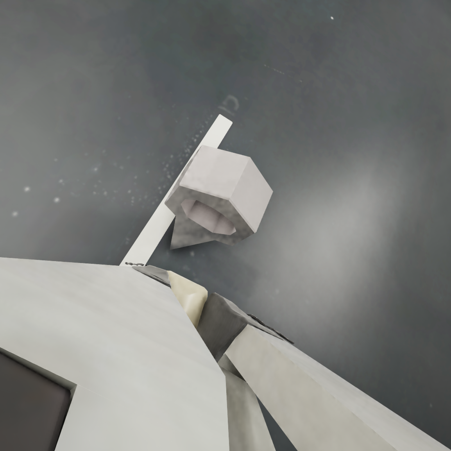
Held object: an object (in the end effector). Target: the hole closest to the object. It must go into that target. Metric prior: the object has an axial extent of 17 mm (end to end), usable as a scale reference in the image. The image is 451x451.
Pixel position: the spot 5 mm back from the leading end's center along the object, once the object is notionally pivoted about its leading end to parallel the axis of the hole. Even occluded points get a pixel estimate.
(178, 295)
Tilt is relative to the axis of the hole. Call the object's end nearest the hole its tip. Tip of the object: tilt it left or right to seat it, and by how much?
Right by 5°
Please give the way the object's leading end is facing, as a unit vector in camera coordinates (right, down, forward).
[0.32, -0.80, 0.51]
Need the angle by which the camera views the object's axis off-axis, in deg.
70°
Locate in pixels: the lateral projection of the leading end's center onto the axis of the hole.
(178, 275)
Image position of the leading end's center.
(185, 280)
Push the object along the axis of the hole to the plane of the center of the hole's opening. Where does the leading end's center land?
(214, 222)
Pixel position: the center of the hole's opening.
(207, 218)
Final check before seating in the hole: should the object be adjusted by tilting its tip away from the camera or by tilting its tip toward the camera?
It should be adjusted by tilting its tip 2° toward the camera.
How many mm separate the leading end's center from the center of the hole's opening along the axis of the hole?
22 mm
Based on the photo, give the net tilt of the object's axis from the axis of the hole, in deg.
5°
